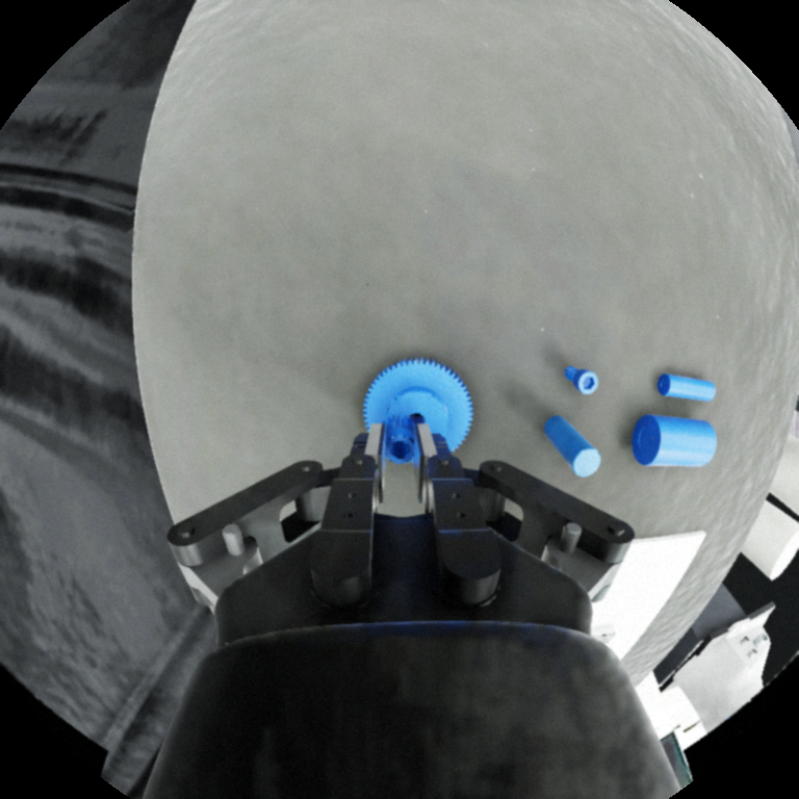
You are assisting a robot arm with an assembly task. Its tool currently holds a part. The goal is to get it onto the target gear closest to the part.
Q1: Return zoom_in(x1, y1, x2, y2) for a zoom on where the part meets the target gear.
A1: zoom_in(320, 330, 490, 500)
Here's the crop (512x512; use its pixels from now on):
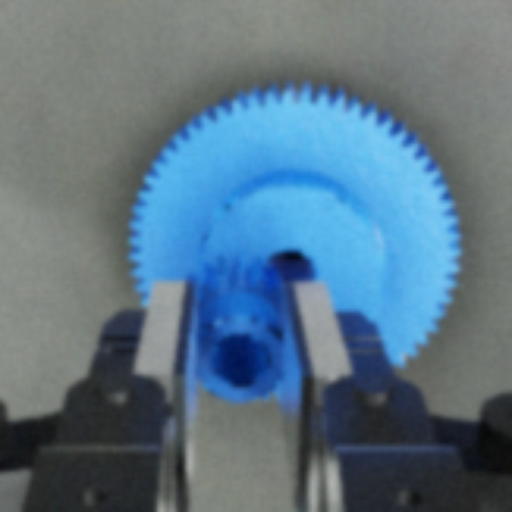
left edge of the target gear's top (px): x=197, y=254

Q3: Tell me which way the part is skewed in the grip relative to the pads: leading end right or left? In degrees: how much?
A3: left, 0.8 degrees
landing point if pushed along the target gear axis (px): x=238, y=305
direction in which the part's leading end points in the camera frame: [-0.03, -0.29, 0.96]
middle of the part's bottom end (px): x=236, y=311
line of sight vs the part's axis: 22.8 degrees
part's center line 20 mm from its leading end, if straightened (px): x=223, y=358

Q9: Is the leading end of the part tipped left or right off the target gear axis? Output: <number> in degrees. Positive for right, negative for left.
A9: -7.3
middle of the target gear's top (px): x=290, y=274
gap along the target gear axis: 2.6 mm

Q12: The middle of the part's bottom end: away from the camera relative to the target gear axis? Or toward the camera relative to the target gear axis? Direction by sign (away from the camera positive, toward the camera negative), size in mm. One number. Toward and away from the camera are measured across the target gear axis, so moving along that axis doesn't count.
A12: 7.9

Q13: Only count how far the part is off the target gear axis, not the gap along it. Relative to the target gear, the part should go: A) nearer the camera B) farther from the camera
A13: A
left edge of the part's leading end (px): x=175, y=300
